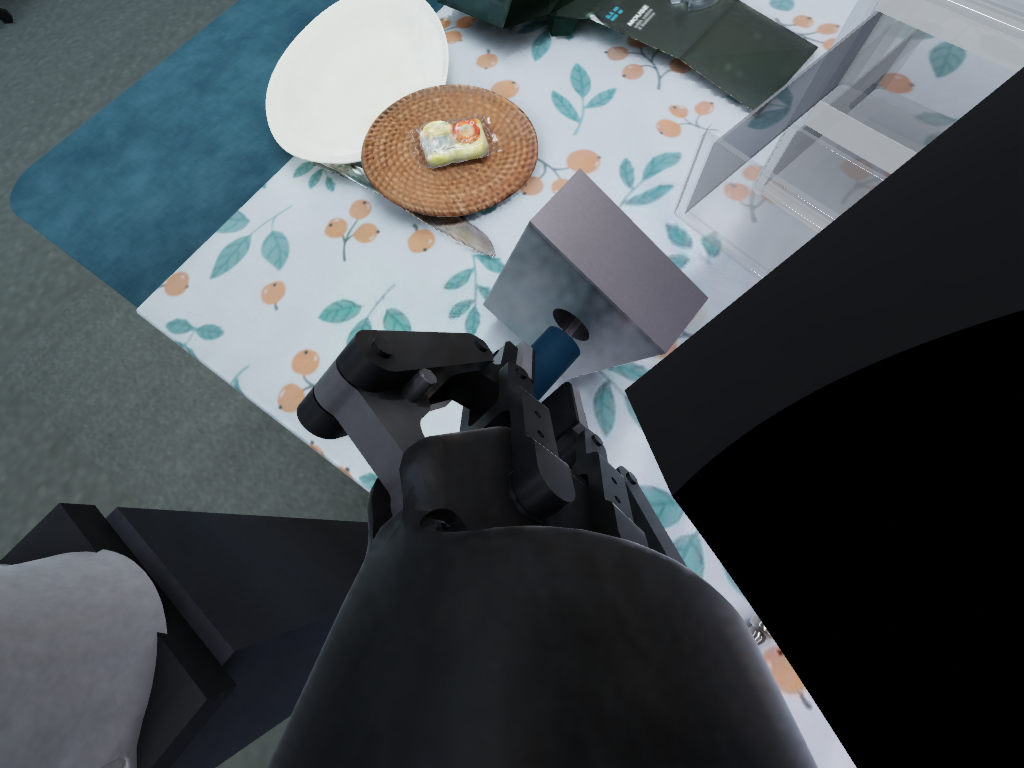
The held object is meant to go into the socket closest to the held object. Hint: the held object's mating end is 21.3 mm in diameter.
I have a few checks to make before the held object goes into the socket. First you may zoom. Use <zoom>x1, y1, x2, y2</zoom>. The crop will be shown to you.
<zoom>520, 290, 630, 400</zoom>
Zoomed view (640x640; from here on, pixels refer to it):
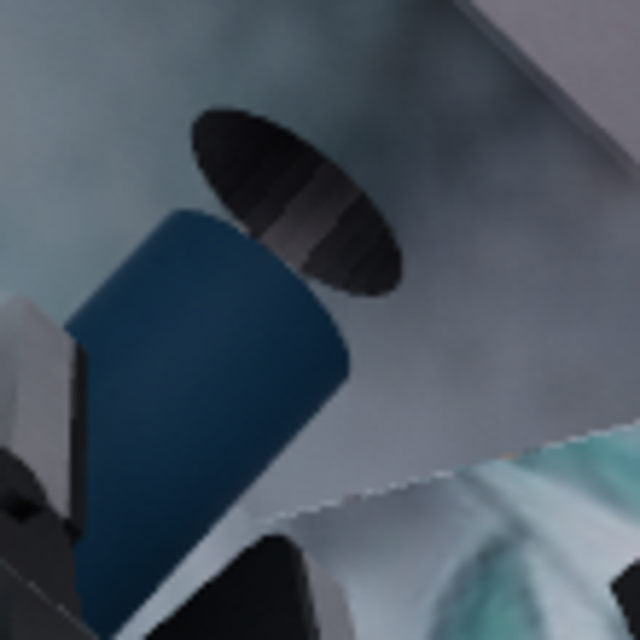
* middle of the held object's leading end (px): [256, 297]
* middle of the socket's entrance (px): [295, 204]
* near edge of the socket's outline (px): [331, 160]
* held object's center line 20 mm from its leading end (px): [105, 460]
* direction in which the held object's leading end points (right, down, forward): [0.67, -0.72, 0.20]
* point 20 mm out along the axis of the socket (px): [154, 369]
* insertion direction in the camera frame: [0.64, -0.74, 0.21]
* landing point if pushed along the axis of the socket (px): [317, 224]
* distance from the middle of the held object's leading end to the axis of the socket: 2.7 mm
